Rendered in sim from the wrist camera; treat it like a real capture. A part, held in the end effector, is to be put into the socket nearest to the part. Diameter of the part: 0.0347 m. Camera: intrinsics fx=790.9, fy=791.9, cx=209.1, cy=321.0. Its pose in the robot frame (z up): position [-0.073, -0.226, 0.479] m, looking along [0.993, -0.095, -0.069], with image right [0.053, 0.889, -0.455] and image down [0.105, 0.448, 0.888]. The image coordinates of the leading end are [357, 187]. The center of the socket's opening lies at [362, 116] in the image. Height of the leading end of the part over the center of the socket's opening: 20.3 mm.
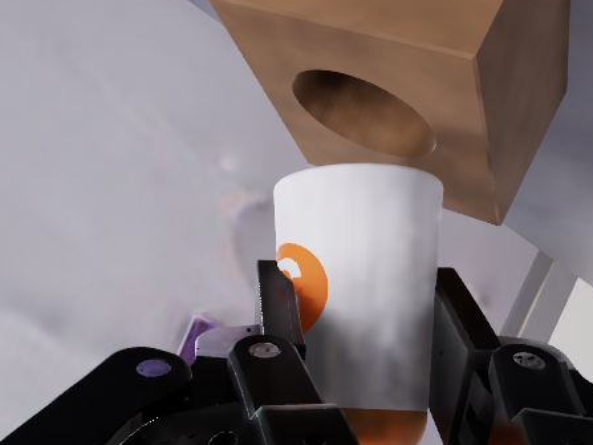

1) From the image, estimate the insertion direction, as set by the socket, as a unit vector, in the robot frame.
[0.00, 0.00, -1.00]
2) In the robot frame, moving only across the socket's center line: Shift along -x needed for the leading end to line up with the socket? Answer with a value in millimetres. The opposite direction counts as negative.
-14.7
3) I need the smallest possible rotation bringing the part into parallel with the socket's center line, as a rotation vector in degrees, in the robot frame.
[25, 1, 0]
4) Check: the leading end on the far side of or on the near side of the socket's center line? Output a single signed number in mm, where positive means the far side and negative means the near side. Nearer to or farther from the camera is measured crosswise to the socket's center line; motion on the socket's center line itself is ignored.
-14.8
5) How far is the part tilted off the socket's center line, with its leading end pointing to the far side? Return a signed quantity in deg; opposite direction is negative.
1
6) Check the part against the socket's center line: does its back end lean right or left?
right
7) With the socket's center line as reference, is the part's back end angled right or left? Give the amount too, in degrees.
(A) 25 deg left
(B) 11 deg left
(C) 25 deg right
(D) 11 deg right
C
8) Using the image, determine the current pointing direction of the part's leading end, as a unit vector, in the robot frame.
[0.01, -0.42, -0.91]
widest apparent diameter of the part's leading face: 169 px
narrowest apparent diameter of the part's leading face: 48 px
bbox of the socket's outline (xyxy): [292, 69, 435, 157]
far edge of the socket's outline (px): [350, 141]
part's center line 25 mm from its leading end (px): [355, 306]
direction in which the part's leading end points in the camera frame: [0.04, -0.99, 0.12]
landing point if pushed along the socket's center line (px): [399, 103]
